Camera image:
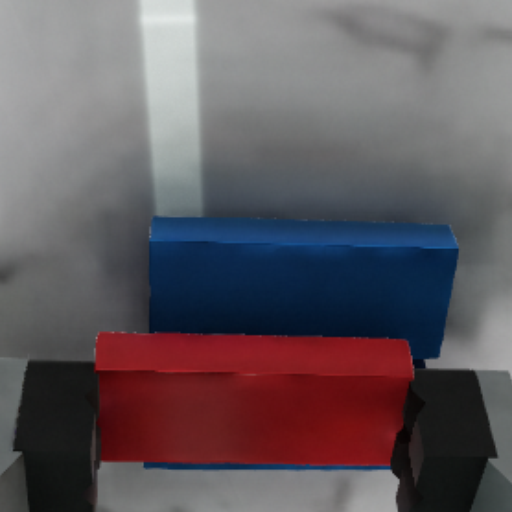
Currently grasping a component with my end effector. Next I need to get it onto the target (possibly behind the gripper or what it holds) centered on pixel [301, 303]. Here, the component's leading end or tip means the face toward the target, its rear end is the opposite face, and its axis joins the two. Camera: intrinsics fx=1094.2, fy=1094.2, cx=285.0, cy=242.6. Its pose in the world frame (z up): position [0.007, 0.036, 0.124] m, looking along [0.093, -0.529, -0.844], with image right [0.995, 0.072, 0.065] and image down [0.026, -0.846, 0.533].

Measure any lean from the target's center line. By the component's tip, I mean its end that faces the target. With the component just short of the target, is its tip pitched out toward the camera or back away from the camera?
Out toward the camera
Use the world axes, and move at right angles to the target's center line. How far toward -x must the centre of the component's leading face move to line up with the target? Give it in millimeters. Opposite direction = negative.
-7
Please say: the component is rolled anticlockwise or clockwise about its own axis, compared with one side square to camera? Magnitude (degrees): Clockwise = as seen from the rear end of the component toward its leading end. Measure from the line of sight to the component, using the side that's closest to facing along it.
clockwise, 6°
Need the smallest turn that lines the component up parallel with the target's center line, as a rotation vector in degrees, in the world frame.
[-9, 0, 0]
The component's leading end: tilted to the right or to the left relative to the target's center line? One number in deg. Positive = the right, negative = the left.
1
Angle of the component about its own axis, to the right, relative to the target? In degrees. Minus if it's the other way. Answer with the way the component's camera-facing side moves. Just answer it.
1
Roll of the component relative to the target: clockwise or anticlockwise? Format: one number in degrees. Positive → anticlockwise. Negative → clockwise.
-1
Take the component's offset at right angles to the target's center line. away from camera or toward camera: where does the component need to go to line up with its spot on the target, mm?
toward camera, 9 mm
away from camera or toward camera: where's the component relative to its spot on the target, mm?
away from camera, 9 mm
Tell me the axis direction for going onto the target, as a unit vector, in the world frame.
[0.00, 0.00, -1.00]
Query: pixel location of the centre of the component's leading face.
(250, 381)
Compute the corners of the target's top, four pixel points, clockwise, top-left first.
(147, 239), (462, 247), (440, 361), (147, 357)
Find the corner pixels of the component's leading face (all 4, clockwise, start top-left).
(96, 330), (409, 338), (388, 428), (99, 422)
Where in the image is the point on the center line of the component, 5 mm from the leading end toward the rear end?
(251, 408)
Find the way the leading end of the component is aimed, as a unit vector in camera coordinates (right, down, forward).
[-0.05, -0.65, 0.76]
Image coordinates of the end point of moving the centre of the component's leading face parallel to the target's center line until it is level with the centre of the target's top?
(249, 361)
